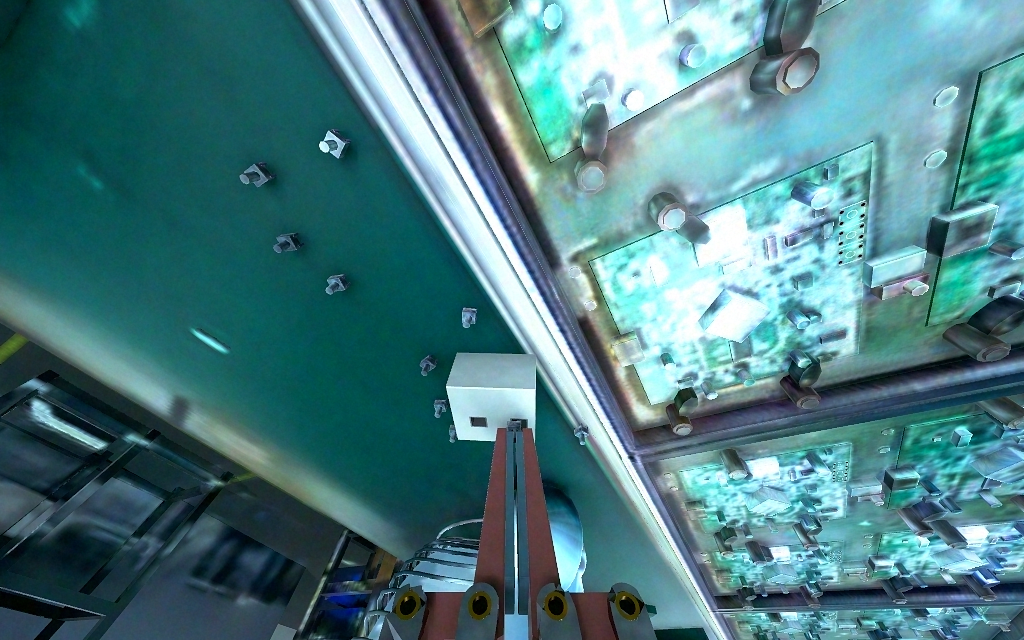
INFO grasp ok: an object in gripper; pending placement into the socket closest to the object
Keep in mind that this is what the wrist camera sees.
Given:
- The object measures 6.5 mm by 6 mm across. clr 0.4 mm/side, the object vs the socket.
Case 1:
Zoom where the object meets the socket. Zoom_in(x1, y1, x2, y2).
zoom_in(480, 370, 580, 470)
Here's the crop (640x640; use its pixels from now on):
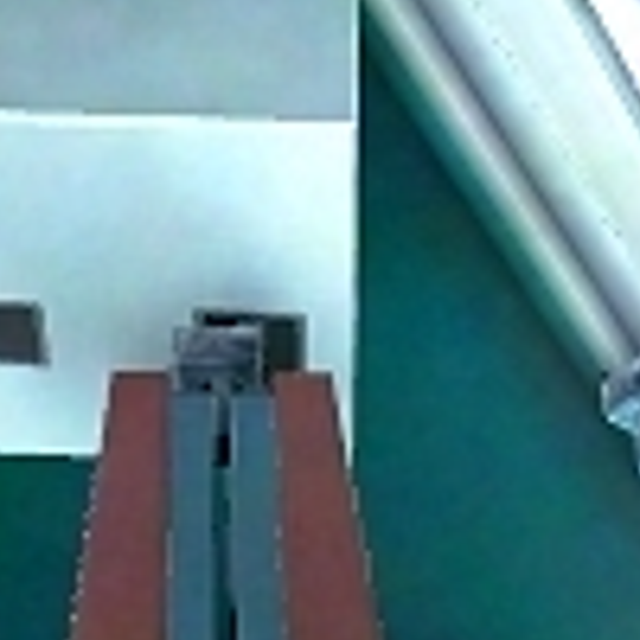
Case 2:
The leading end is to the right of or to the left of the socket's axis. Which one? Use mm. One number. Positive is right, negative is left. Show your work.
Leading end at (223, 343), socket at (250, 344)
Gap along the axis ≈ 1.9 mm
Pushed straight in, it lands at (225, 321)
Its miss has a component of 27.0 px left
Scale that way ≈ 13.04 px/mm
Offset = 27.0 / 13.04 = 2.1 mm
Answer: -2.1
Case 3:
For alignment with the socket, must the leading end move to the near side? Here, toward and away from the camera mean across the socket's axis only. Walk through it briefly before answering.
Leading end at (223, 343), socket at (250, 344)
Gap along the axis ≈ 1.9 mm
Pushed straight in, it lands at (225, 321)
Its miss has a component of 20.0 px to the near side
Scale that way ≈ 8.17 px/mm
Offset = 20.0 / 8.17 = 2.4 mm
Answer: No
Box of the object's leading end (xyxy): [176, 312, 270, 372]
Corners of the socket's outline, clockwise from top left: (201, 313), (298, 318), (299, 374), (204, 370)
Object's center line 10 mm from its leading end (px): (221, 443)
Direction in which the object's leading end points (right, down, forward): [0.02, -0.42, 0.91]
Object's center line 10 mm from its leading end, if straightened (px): (213, 460)
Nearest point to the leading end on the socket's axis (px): (249, 365)
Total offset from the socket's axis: 3.2 mm
